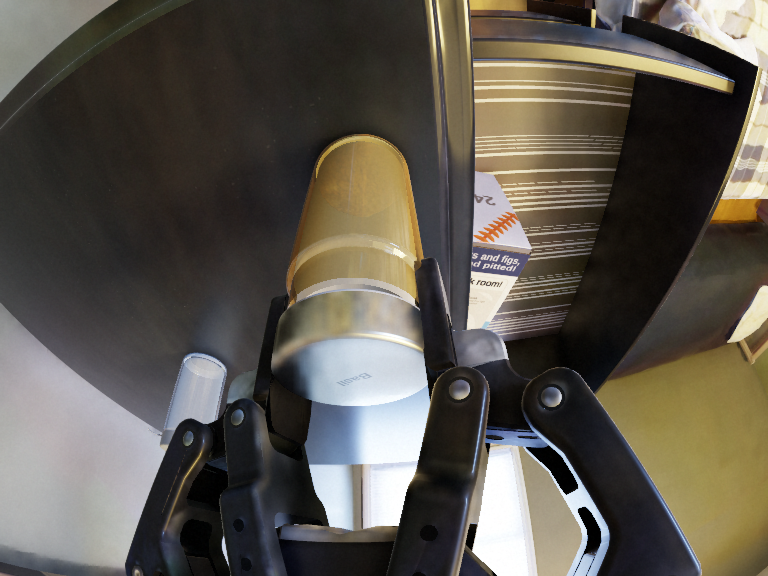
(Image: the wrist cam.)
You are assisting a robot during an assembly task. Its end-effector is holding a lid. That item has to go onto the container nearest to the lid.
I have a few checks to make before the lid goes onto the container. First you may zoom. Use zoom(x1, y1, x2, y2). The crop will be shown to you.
zoom(250, 170, 480, 400)
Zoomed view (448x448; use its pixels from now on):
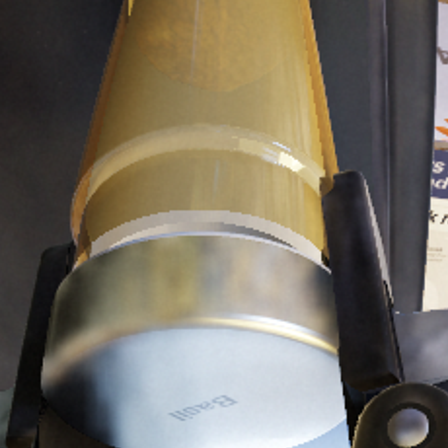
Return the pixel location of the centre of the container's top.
(206, 243)
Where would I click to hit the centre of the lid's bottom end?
(202, 325)
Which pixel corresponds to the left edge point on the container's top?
(72, 239)
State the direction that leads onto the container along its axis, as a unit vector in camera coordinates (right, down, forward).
[-0.03, -0.74, 0.67]
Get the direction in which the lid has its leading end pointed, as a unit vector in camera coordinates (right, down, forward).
[-0.05, -0.77, 0.64]
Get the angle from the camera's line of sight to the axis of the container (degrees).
49°
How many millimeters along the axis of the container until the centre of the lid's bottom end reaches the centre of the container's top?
12.7 mm
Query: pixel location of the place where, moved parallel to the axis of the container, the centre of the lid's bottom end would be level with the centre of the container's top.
(204, 259)
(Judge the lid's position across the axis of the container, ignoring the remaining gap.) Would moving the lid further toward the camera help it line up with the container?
Yes
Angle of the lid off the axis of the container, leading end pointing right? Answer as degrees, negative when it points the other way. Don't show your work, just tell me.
-1
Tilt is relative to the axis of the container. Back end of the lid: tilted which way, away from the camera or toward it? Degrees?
Away from the camera, 2°
